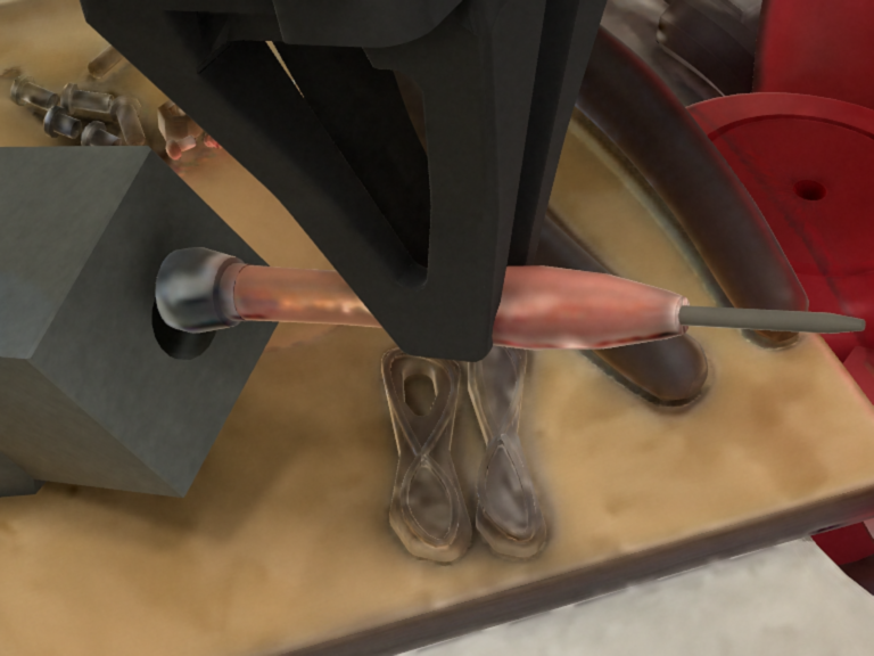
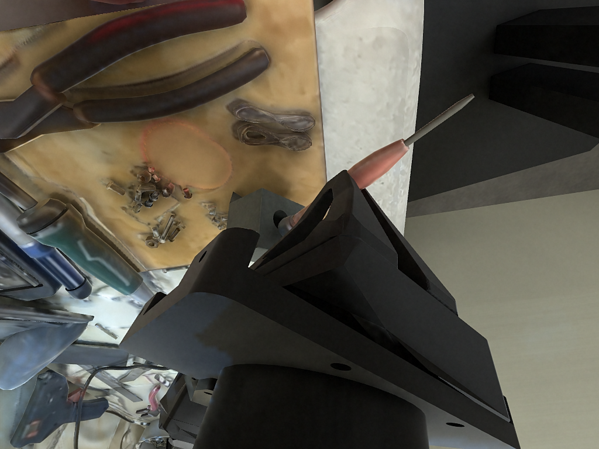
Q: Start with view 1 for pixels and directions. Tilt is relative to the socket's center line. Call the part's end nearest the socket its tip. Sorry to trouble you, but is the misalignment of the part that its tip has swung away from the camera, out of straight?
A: No
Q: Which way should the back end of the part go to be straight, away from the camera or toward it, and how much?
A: Toward the camera, 14 degrees.
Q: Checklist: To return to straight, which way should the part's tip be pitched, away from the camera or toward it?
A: The tip should be pitched 14° away from the camera.
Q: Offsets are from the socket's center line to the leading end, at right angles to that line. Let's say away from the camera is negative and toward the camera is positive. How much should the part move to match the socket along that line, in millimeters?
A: -6.9 mm
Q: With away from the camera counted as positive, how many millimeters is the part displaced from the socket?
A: -6.9 mm
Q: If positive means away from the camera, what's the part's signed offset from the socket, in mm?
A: -6.9 mm
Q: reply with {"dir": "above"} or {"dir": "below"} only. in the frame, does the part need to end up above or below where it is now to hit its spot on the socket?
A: {"dir": "below"}
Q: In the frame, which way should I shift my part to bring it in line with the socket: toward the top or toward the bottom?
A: bottom
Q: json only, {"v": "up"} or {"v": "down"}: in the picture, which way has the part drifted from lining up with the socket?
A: {"v": "up"}
